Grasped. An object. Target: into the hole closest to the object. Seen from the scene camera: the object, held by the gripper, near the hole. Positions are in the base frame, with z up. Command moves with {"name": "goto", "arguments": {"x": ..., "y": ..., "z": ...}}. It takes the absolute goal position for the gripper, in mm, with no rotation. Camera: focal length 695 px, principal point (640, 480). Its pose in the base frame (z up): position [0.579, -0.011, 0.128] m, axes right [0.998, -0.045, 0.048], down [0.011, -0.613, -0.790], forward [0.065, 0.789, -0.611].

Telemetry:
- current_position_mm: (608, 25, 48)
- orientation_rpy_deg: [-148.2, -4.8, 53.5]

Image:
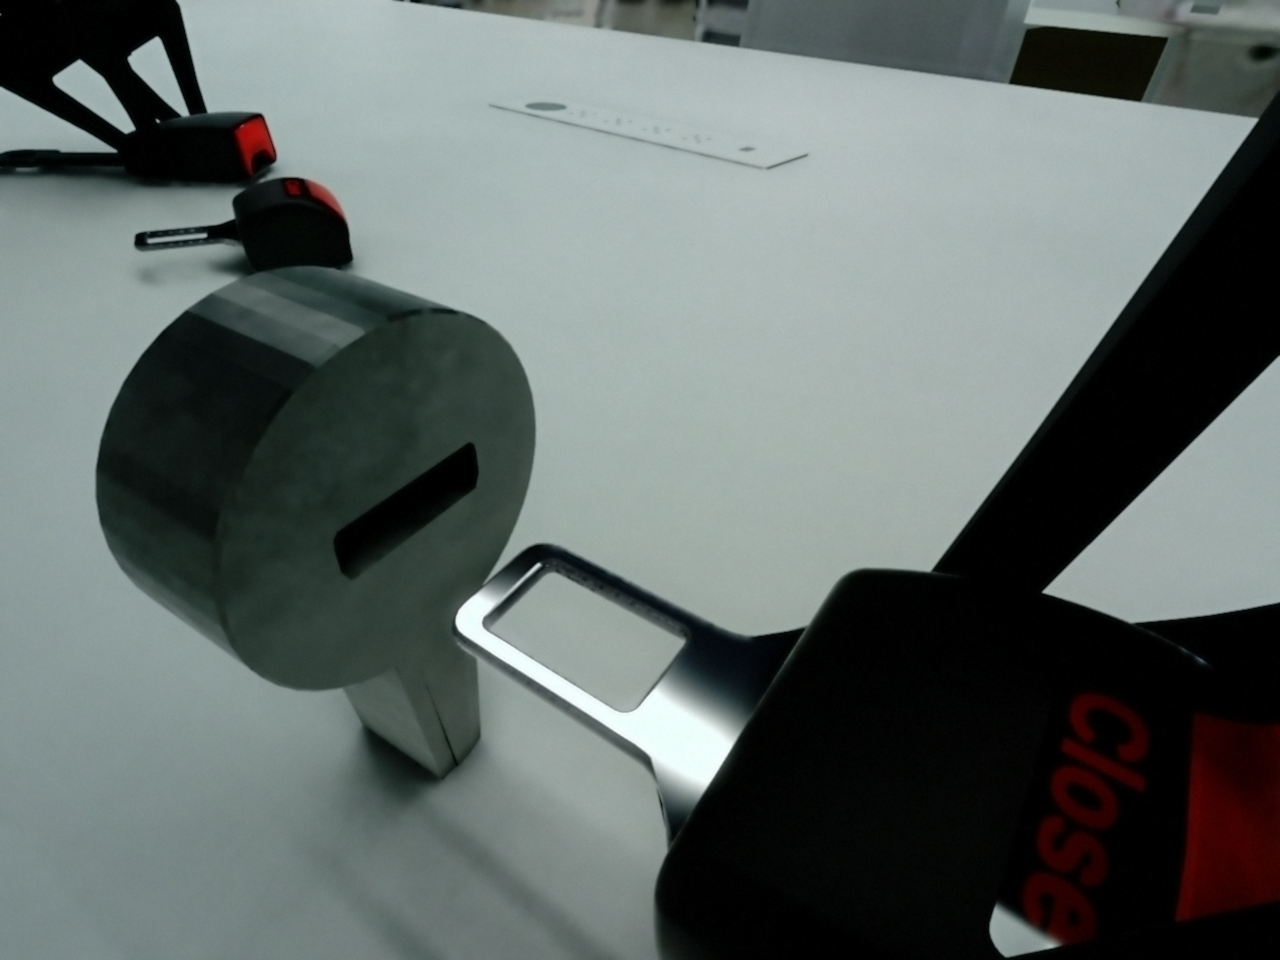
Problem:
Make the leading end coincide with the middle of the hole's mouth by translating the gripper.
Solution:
{"name": "goto", "arguments": {"x": 597, "y": 31, "z": 56}}
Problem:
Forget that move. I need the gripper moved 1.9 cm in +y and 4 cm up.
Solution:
{"name": "goto", "arguments": {"x": 608, "y": 44, "z": 88}}
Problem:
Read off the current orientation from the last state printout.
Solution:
[-148.2, -4.8, 53.5]
